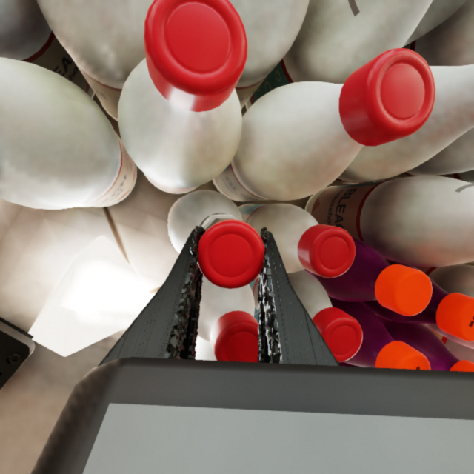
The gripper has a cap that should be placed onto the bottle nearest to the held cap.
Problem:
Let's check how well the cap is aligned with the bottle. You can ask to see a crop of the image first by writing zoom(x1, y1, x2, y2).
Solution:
zoom(170, 160, 300, 290)
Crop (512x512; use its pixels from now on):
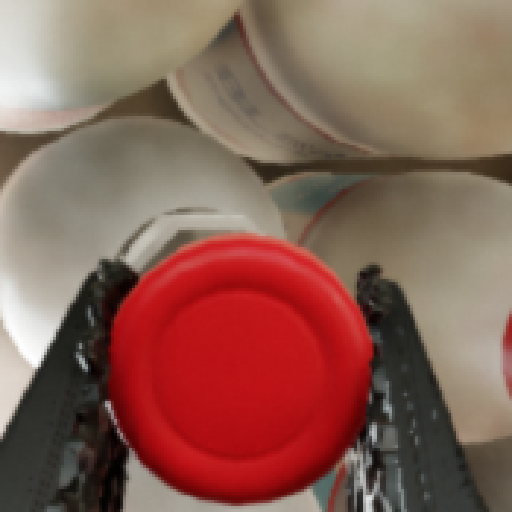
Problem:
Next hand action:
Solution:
Swing the cap's rear end 14° right, pivoting on its leading end. Shift the cap 1.3 mm left and 4.7 mm toward the top of the picture. Then guide it straight on.
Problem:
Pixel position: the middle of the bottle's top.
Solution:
(212, 306)
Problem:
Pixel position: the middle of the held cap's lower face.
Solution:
(242, 357)
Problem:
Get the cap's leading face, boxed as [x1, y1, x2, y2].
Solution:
[116, 232, 367, 480]
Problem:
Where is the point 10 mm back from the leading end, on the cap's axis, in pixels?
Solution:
(239, 370)
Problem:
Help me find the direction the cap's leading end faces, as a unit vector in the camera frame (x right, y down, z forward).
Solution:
[0.00, -0.09, 1.00]
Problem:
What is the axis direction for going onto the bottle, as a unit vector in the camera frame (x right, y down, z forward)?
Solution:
[-0.25, -0.12, 0.96]
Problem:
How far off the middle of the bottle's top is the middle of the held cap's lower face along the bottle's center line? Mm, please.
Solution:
Hard to tell from nearly end-on: probably 2 to 17 mm. A look from the side would help.
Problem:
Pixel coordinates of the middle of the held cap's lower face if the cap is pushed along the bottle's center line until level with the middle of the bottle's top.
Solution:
(222, 343)
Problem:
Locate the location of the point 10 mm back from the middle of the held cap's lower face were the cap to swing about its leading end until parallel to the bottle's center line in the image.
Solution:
(263, 372)
